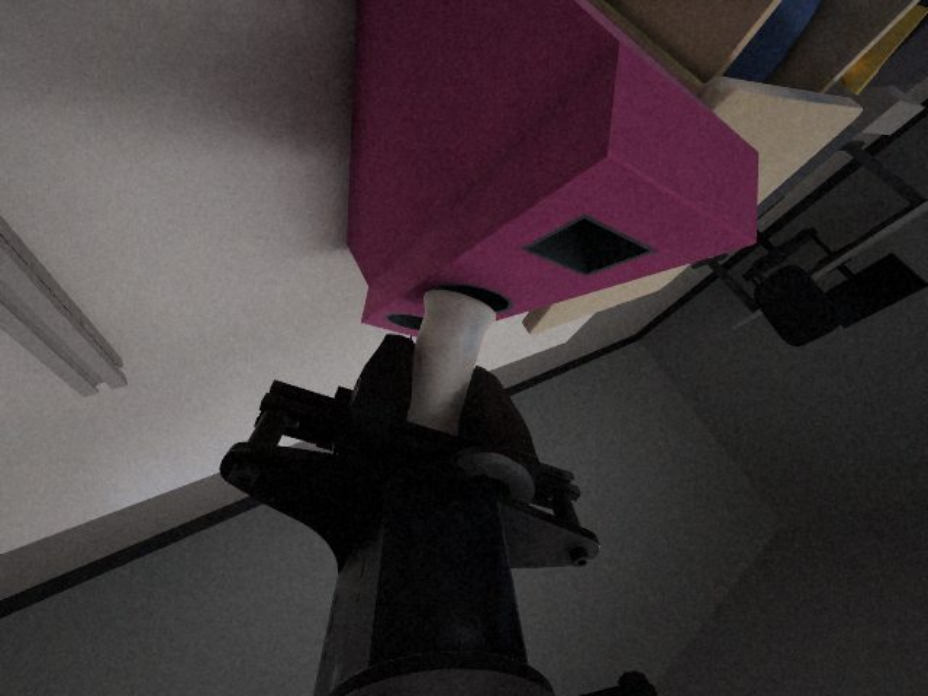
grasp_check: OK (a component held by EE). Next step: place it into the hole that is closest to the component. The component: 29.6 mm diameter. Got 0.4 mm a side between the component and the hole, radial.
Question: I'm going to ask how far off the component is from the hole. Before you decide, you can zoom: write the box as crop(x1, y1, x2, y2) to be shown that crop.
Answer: crop(310, 240, 530, 460)
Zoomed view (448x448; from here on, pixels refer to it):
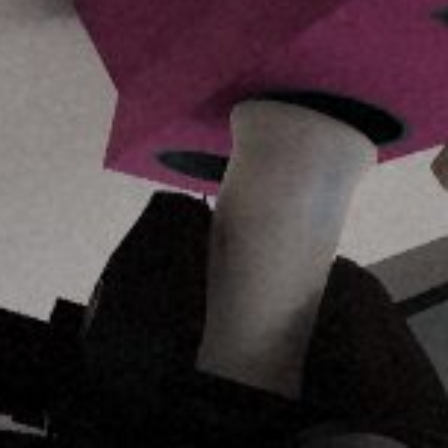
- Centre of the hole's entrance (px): (326, 120)
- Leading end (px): (305, 131)
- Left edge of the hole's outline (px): (249, 107)
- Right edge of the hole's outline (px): (402, 134)
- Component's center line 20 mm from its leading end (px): (275, 228)
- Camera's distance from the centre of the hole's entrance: 15.7 cm
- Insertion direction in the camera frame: [0.16, -0.97, 0.19]
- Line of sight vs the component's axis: 73 degrees
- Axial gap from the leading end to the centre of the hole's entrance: 3 mm
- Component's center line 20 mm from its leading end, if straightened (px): (288, 231)
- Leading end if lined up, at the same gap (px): (323, 134)
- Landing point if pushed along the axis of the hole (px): (308, 118)
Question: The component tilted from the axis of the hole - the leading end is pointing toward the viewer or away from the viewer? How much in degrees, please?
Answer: 0 degrees
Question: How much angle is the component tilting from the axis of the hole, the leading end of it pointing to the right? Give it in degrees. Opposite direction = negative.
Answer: 7
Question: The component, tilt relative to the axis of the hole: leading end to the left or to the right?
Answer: Right
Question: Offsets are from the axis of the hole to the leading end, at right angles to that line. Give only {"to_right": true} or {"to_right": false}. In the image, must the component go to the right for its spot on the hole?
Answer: {"to_right": true}
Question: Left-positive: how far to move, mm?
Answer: -4 mm
